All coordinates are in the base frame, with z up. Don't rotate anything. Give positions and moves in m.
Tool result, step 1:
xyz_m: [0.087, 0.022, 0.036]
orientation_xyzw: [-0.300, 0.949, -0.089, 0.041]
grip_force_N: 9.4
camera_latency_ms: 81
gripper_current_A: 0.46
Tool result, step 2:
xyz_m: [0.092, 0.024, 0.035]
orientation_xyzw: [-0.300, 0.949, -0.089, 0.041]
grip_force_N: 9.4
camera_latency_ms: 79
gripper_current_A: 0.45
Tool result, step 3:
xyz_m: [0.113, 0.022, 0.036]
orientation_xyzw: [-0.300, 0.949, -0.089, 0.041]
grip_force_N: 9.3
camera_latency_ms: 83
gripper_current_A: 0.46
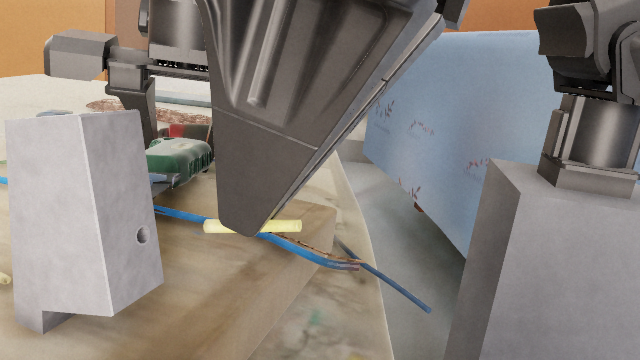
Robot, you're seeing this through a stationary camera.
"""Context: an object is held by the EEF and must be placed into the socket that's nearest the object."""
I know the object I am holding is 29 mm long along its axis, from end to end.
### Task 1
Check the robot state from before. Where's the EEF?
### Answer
[0.113, 0.022, 0.036]
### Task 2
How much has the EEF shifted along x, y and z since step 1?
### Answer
[0.026, 0.000, 0.000]
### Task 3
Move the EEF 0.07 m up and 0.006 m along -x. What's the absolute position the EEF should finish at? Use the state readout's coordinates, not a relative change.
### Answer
[0.107, 0.022, 0.106]
